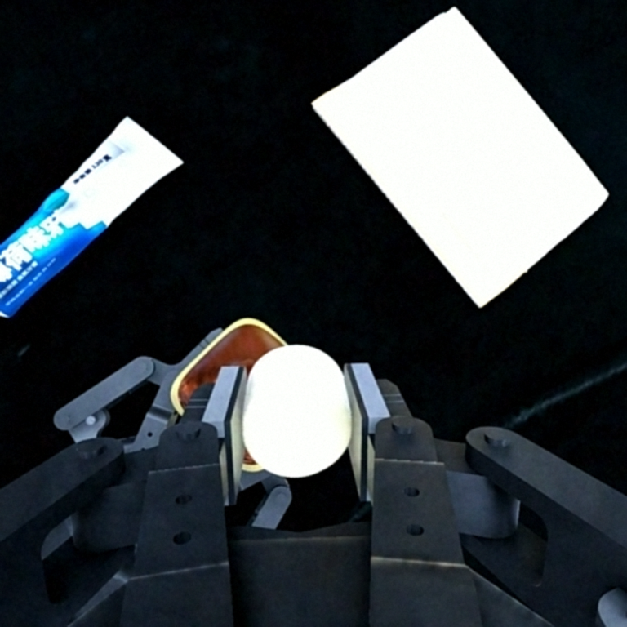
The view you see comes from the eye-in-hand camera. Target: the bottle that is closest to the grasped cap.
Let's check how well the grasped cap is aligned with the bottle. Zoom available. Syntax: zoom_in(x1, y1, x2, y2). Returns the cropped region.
zoom_in(150, 260, 430, 540)
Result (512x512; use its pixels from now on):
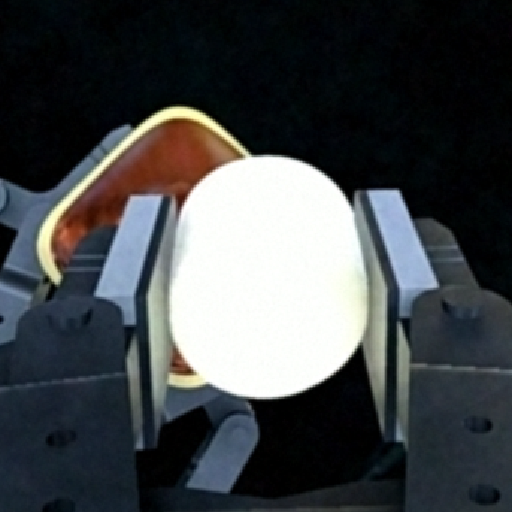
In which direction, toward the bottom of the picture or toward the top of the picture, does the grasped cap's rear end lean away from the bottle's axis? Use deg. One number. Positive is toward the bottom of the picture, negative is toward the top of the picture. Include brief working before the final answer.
Leading end at (268, 239)
20 mm back along its center line: (269, 295)
If it were straight, that would be at (281, 239)
The difference has a component of 56.9 px toward the bottom of the picture
At about 6.78 px/mm, that's 56.9 / 6.78 = 8.4 mm
Its rear end leans asin(8.4 / 20) = 25° that way, so its leading end points toward the top of the picture
Answer: 25
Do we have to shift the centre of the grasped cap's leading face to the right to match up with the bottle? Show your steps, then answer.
Leading end at (268, 239), bottle at (182, 243)
Gap along the axis ≈ 30.0 mm
Pushed straight on, it lands at (254, 239)
Its miss has a component of 71.9 px to the right
Scale that way ≈ 5.02 px/mm
Offset = 71.9 / 5.02 = 14.3 mm
Answer: No
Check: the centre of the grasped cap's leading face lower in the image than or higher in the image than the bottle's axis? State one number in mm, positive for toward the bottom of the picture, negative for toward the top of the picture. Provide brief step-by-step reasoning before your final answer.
Leading end at (268, 239), bottle at (182, 243)
Gap along the axis ≈ 30.0 mm
Pushed straight on, it lands at (254, 239)
Its miss has a component of 3.4 px toward the top of the picture
Scale that way ≈ 5.07 px/mm
Offset = 3.4 / 5.07 = 0.7 mm
Answer: -0.7
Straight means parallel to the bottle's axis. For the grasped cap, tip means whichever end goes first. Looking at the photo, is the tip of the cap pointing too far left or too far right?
It's pointing too far right.
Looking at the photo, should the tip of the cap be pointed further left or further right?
It should be pointed further left.
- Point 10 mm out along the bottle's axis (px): (182, 243)
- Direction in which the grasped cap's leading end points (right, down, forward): [-0.04, -0.28, 0.96]
